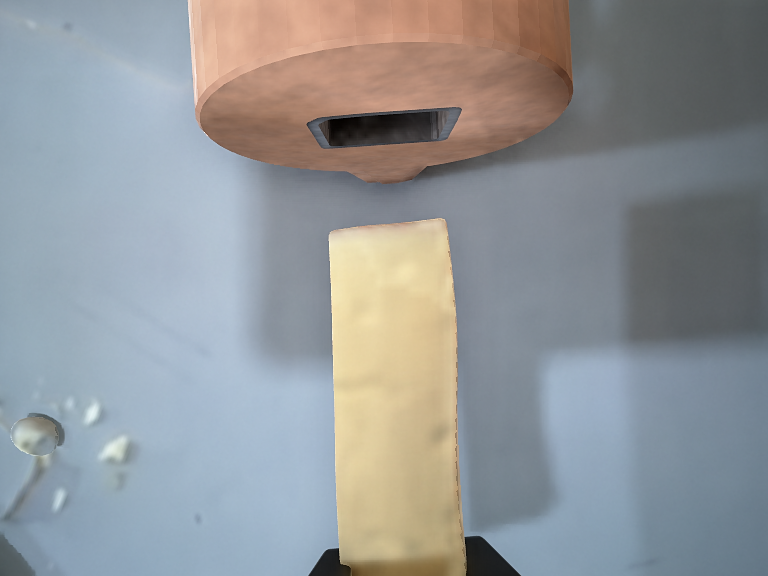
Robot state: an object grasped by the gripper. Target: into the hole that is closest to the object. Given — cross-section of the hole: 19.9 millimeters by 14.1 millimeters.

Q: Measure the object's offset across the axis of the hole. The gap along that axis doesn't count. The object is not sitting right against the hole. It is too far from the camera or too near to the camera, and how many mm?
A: Too near to the camera, by 10 mm.
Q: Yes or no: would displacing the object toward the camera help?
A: No
